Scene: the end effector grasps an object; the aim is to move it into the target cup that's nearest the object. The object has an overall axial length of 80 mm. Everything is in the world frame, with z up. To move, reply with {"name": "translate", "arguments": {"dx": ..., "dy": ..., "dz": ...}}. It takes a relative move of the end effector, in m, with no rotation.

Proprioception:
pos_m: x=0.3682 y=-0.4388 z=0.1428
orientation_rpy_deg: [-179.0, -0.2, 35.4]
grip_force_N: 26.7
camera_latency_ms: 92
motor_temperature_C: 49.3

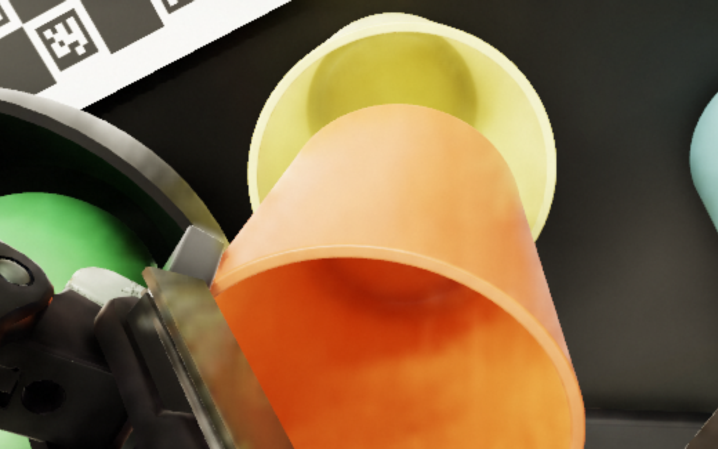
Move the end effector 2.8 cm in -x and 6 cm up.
{"name": "translate", "arguments": {"dx": -0.0280, "dy": 0.0000, "dz": 0.0600}}
